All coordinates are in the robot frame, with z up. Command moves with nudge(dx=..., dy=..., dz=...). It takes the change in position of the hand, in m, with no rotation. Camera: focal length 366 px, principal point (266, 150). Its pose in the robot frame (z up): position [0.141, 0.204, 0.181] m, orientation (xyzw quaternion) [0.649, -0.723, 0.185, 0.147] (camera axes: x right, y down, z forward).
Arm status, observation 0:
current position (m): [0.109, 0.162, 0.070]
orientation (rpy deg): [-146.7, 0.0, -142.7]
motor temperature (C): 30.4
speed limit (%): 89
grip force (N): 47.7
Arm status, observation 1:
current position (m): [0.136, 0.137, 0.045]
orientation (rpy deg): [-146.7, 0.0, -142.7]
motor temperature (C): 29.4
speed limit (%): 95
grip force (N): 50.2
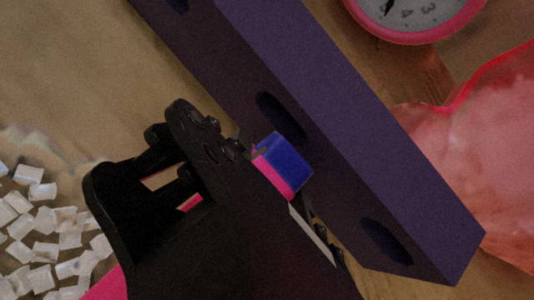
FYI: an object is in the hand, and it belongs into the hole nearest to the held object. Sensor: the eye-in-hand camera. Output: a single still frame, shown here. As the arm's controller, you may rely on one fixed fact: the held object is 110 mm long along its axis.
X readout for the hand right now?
0.136 m
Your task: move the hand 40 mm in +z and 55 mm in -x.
nudge(dx=-0.055, dy=0.000, dz=0.040)
